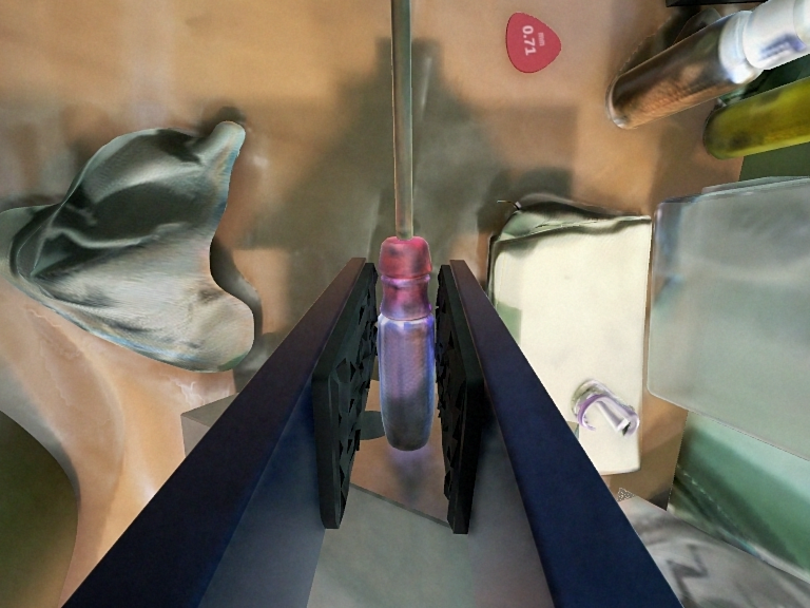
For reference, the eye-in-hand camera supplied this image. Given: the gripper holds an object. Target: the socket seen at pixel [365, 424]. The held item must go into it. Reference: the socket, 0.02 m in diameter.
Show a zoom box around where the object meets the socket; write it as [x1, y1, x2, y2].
[190, 238, 560, 608]
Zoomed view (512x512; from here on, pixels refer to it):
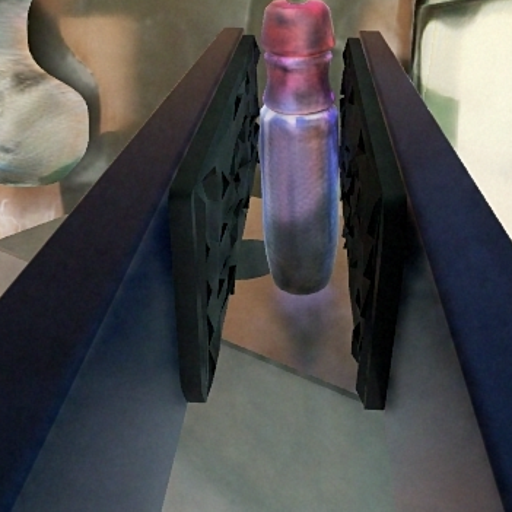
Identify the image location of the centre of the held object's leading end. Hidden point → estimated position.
(301, 278)
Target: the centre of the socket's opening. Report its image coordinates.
(243, 258)
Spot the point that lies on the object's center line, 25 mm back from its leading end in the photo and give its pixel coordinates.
(300, 171)
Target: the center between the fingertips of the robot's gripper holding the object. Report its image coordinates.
(299, 101)
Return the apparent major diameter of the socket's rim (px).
88 px
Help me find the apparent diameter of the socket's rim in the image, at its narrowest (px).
40 px
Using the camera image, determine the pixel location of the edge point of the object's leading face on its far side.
(299, 258)
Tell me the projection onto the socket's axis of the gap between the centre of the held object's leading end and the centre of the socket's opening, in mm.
1.4 mm
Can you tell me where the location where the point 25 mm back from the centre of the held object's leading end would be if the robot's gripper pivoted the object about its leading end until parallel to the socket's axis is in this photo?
(298, 159)
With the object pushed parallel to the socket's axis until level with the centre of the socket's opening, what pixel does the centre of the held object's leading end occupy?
(302, 284)
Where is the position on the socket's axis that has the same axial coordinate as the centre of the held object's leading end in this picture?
(243, 252)
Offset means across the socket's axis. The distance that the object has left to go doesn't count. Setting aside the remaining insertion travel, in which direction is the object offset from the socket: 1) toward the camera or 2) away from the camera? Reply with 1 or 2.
1
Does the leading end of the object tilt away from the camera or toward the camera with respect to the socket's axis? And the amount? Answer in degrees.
Away, 13°
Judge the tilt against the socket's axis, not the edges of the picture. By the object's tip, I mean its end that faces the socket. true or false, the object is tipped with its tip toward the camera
false
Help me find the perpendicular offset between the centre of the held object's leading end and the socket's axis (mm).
18.3 mm
